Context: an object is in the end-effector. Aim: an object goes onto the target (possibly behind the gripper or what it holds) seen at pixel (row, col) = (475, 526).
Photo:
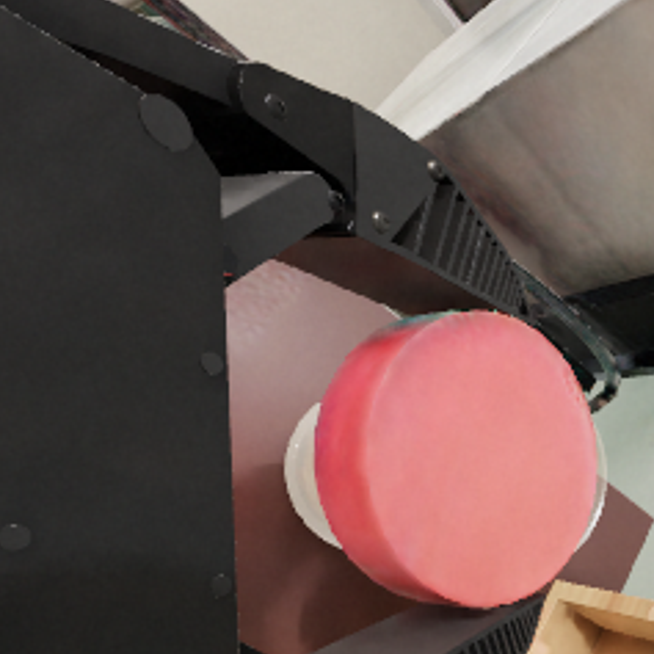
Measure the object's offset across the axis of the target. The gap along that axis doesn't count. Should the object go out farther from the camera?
Yes
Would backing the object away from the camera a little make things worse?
No
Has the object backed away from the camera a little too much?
No
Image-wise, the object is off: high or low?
High
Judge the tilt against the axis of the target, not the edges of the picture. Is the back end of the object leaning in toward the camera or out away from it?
away
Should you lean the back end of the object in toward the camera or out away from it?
toward
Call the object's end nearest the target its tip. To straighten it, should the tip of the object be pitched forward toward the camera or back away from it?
The tip should be pitched back away from the camera.
